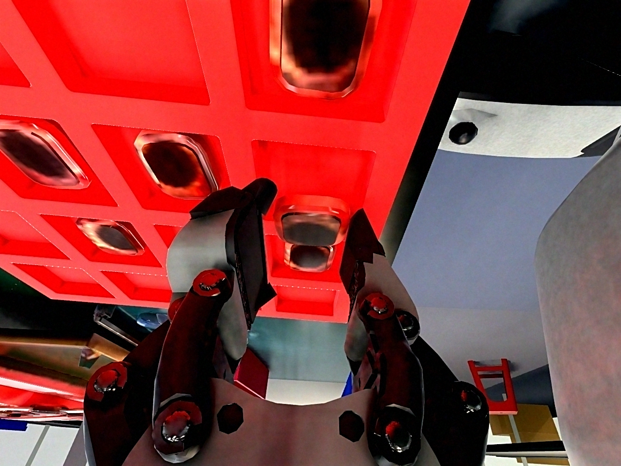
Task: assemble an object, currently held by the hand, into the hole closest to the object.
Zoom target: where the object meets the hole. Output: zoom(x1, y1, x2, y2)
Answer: zoom(230, 70, 460, 300)
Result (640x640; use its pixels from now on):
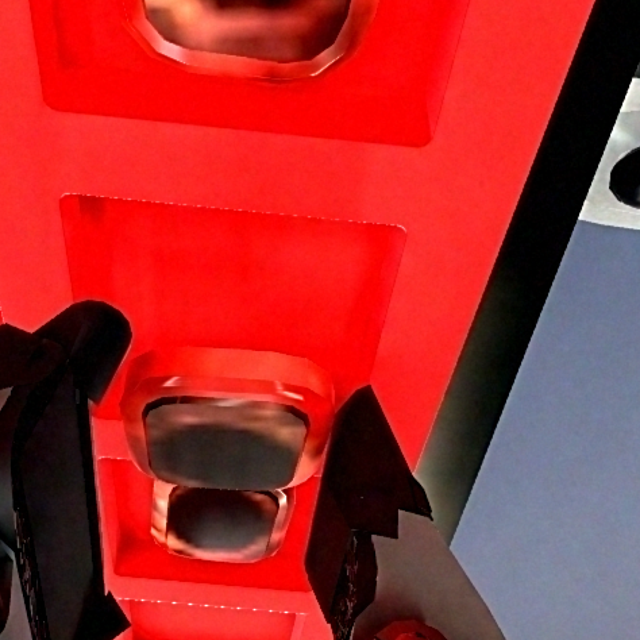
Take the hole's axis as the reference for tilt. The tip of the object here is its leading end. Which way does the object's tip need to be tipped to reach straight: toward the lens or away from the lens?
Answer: Away from the lens, by 12°.
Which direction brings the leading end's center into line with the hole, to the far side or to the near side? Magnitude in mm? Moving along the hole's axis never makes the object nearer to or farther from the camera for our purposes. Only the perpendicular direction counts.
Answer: 3.1 mm to the near side
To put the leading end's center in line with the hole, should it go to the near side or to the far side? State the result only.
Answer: near side
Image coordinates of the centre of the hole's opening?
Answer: (227, 336)
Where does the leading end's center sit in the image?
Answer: (227, 400)
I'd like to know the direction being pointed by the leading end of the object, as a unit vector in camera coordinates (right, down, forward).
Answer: [0.06, -0.91, 0.41]
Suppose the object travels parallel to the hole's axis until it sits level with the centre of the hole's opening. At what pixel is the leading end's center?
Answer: (230, 349)
